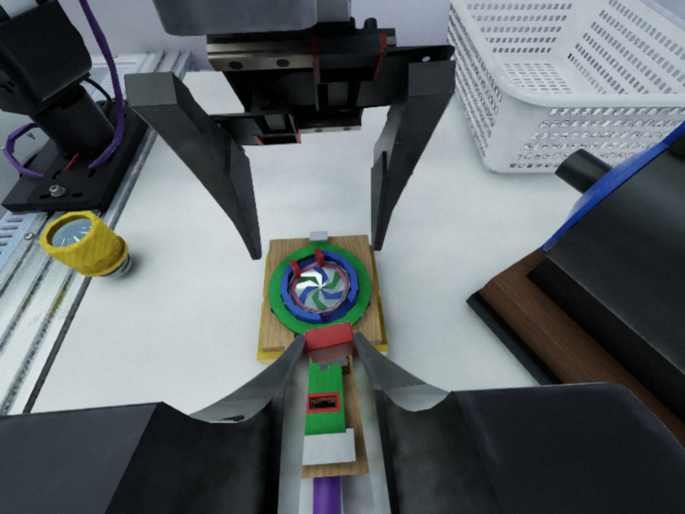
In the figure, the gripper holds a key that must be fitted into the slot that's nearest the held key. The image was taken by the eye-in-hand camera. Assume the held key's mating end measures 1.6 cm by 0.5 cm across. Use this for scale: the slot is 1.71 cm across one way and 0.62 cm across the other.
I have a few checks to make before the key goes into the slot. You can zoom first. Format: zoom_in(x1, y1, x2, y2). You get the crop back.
zoom_in(270, 310, 390, 430)
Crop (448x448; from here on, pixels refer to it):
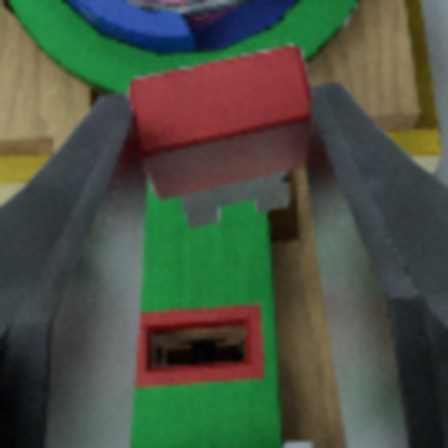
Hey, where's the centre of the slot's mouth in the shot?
[197, 345]
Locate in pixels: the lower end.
[237, 208]
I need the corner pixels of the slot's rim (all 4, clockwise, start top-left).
[148, 328], [246, 321], [248, 362], [148, 369]
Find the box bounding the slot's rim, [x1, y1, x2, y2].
[148, 321, 248, 369]
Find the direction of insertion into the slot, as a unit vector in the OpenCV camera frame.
[0.00, 0.53, 0.85]
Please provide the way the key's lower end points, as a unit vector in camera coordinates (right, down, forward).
[0.01, 0.57, 0.82]
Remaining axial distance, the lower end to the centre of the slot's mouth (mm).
Hard to tell from nearly end-on: probably 22 to 45 mm. A look from the side would help.
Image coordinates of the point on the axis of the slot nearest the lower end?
[185, 322]
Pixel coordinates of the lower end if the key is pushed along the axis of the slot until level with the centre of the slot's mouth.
[241, 245]
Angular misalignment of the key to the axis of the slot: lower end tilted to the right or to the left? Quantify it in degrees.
Right, 0.6 degrees
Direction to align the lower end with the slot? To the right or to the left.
Left
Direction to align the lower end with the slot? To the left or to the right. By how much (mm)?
Left, 8 mm
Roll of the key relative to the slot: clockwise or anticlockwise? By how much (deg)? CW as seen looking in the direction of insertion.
Anticlockwise, 8.7 degrees
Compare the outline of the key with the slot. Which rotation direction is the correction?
Clockwise
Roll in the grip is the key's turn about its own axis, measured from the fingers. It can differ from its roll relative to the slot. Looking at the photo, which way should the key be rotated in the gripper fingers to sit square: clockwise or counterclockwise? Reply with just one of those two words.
clockwise
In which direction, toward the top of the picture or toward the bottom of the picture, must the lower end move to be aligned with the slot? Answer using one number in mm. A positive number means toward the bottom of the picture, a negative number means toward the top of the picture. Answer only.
17
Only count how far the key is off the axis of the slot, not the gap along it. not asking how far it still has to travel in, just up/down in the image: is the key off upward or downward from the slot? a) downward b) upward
b
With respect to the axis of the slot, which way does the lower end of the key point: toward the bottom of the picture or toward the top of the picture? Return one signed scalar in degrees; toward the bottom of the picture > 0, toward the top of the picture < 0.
2.5
